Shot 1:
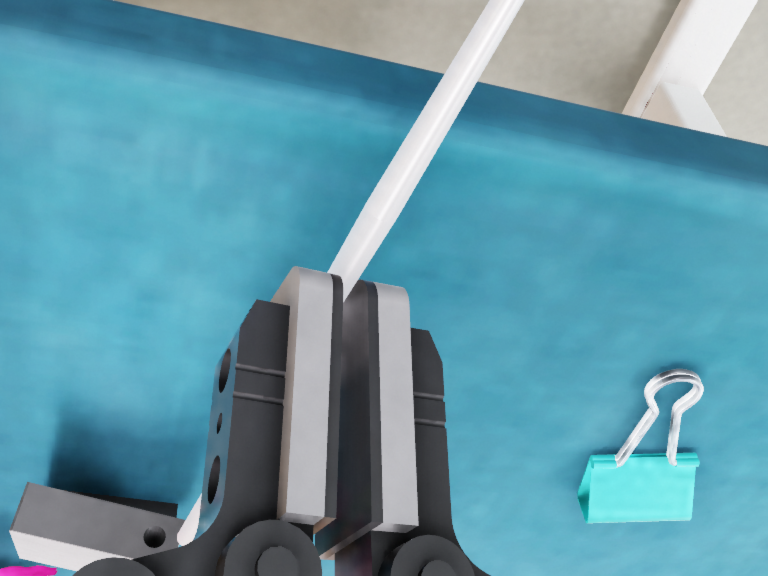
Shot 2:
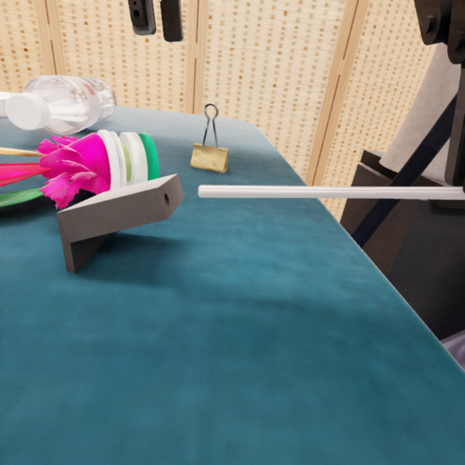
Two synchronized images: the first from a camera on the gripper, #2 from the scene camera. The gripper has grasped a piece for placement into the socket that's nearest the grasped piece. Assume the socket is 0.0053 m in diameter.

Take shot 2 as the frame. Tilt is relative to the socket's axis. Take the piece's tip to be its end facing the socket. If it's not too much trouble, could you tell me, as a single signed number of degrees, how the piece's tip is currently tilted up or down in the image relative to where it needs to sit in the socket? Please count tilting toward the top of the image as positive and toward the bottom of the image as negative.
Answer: +14°
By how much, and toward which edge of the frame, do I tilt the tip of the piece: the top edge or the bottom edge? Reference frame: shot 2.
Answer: 14° toward the bottom edge
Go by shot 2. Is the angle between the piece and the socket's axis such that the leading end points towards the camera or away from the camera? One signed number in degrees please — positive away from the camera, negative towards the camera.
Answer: 3
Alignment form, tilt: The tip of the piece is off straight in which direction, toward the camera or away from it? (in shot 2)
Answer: The tip is off straight by 3° away from the camera.
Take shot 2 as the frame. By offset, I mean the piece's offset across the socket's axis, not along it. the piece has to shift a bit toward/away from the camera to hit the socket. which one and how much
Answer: away, 7.0 mm
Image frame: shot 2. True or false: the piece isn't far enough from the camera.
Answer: True
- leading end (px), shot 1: (185,538)
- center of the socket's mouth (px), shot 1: (154,536)
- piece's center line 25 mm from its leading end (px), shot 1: (213,492)
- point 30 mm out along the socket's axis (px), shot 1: (163,510)
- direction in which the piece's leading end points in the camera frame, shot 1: [-0.39, 0.59, 0.71]
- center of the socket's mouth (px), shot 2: (167,200)
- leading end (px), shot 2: (198,191)
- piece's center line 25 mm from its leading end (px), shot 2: (270,191)
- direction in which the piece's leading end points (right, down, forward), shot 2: [-1.00, -0.02, 0.08]
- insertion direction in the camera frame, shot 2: [-0.97, 0.23, 0.08]
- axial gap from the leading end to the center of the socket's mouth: 13.7 mm
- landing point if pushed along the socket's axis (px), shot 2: (161,200)
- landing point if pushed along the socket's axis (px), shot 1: (180,549)
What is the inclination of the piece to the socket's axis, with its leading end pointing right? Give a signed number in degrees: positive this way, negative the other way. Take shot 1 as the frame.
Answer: -7
